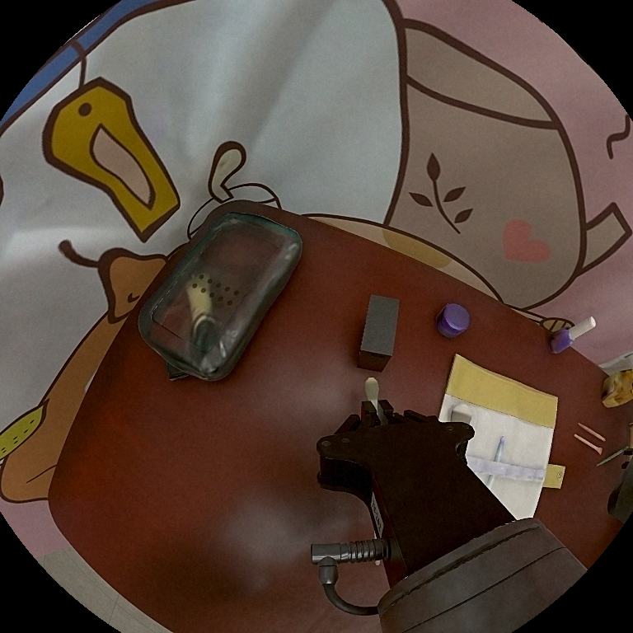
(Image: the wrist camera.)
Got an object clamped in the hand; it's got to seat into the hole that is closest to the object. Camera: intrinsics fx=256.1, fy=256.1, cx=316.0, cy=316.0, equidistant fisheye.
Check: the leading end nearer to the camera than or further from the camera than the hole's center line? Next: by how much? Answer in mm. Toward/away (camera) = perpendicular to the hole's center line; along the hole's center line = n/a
Can't tell exactly from this view: somewhere between 8 mm nearer and 3 mm further. A closer look or another angle would help.

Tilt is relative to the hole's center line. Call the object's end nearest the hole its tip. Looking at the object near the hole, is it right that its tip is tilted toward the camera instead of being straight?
Yes

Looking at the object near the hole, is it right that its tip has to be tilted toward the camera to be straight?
No

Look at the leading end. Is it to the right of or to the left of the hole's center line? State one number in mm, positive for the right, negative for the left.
-2

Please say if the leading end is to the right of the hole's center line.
No

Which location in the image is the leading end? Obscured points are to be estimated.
[371, 377]

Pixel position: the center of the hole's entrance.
[377, 355]

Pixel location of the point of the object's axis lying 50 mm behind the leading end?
[375, 440]

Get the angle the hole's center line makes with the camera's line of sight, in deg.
72°

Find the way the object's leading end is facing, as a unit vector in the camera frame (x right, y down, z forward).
[-0.03, -0.92, 0.39]

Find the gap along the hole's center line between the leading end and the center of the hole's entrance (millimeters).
20 mm

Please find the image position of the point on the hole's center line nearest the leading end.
[373, 379]
